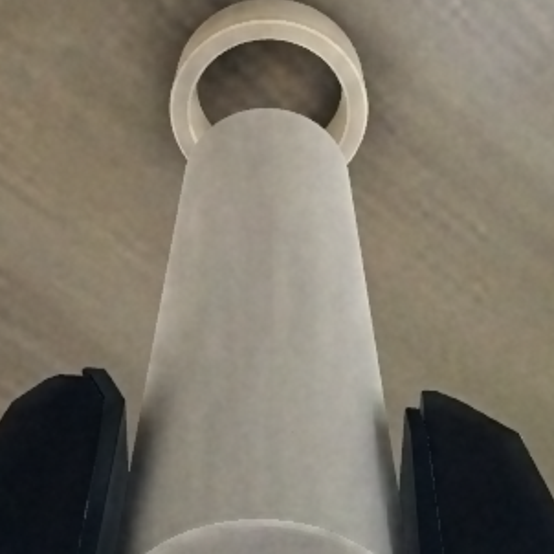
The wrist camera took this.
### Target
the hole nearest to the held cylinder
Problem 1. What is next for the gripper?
It's lined up and straight, so slide it straight in.

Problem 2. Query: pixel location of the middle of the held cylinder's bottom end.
x=266, y=182

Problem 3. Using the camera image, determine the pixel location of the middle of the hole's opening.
x=268, y=114

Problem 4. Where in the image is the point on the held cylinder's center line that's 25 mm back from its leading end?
x=264, y=259

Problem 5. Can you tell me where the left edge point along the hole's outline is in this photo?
x=188, y=111

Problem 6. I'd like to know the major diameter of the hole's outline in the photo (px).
159

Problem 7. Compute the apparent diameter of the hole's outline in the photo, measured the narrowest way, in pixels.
144

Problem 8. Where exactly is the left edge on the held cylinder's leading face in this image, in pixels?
x=184, y=179

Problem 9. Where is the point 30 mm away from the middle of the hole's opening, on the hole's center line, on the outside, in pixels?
x=265, y=184

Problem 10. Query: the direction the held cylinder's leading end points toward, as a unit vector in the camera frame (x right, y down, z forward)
[0.01, -0.38, 0.93]

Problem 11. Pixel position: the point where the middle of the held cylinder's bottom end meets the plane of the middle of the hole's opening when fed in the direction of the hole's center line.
x=269, y=114
